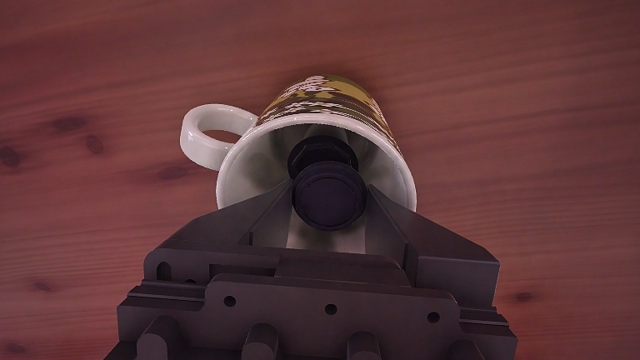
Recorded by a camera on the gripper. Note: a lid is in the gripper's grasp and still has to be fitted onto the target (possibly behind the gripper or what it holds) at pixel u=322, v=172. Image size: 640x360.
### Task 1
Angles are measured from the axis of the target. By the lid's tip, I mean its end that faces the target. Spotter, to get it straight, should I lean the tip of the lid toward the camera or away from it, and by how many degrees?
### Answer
Toward the camera, 6°
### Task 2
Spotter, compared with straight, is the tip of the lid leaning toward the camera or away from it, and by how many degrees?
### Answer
Away from the camera, 6°
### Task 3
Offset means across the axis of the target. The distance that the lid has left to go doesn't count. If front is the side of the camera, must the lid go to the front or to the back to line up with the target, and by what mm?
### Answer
To the front, 6.4 mm.
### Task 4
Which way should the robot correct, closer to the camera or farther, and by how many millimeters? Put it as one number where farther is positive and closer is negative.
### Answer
-6.4 mm
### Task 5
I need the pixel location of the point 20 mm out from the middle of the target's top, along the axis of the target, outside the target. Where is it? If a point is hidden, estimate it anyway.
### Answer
(319, 195)
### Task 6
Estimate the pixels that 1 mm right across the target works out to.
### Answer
2.0
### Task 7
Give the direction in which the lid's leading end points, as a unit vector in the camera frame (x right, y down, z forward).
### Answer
[0.05, -0.44, 0.90]
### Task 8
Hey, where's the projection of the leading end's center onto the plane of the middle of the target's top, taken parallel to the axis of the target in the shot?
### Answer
(330, 184)
